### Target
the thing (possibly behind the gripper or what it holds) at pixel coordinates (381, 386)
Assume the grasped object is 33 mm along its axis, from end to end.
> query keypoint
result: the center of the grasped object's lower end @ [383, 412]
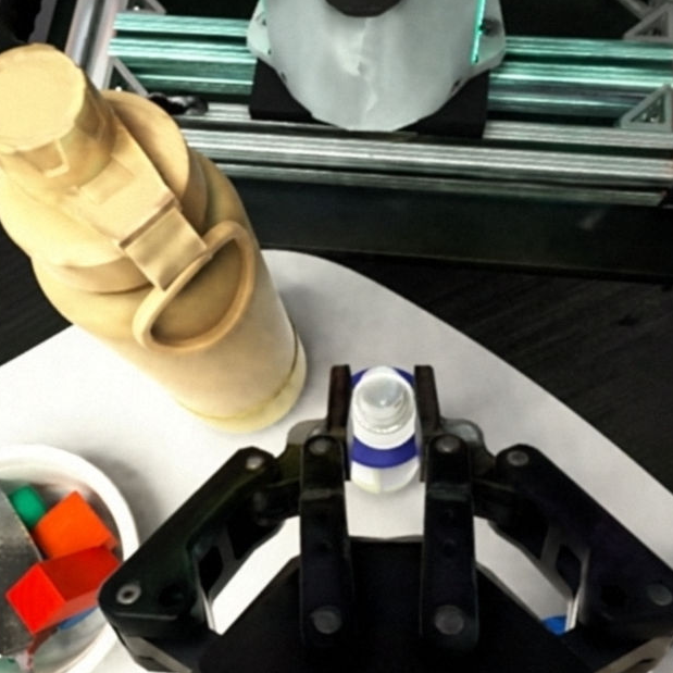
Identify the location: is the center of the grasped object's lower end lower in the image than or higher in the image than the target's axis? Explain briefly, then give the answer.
Lower end at [383, 412], target at [381, 386]
Gap along the axis ≈ 4.2 mm
Pushed straight on, it lands at [383, 415]
Its miss has a component of 28.8 px toward the bottom of the picture
Scale that way ≈ 2.49 px/mm
Offset = 28.8 / 2.49 = 11.6 mm
So: lower
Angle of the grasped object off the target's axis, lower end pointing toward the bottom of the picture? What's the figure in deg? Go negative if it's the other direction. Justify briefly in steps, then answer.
Lower end at [383, 412]
30 mm back along its center line: [383, 403]
If it were straight, that would be at [383, 392]
The difference has a component of 11.3 px toward the bottom of the picture
At about 2.94 px/mm, that's 11.3 / 2.94 = 3.8 mm
Its top leans asin(3.8 / 30) = 7° that way, so its lower end points toward the top of the picture
So: -7
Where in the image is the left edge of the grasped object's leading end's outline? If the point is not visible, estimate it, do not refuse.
[347, 413]
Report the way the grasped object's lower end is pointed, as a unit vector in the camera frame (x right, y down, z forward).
[0.06, 0.09, 0.99]
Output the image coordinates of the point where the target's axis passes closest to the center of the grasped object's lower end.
[381, 383]
